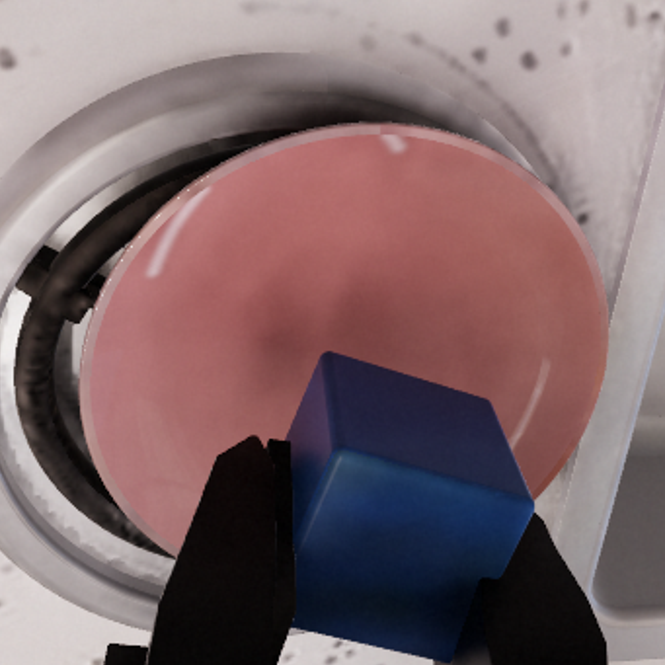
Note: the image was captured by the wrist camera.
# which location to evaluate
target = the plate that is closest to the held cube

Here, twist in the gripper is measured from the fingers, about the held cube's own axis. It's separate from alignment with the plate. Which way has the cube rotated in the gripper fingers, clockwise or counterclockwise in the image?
Clockwise
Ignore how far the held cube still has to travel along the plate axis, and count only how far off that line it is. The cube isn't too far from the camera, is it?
Yes, it is.
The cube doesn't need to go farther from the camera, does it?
No, it doesn't.
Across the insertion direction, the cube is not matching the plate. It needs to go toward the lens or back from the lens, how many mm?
Toward the lens, 0.7 mm.
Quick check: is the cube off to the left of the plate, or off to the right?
It's off to the left.
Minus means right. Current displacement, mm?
1.2 mm
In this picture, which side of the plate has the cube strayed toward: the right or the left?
It has strayed toward the left.
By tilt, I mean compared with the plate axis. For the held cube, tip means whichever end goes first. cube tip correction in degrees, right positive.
-4.3
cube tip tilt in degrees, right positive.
4.3
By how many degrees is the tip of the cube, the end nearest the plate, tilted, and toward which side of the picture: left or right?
4.3° to the right
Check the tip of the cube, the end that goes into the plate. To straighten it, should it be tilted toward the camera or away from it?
Toward the camera
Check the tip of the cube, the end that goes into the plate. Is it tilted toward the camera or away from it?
Away from it
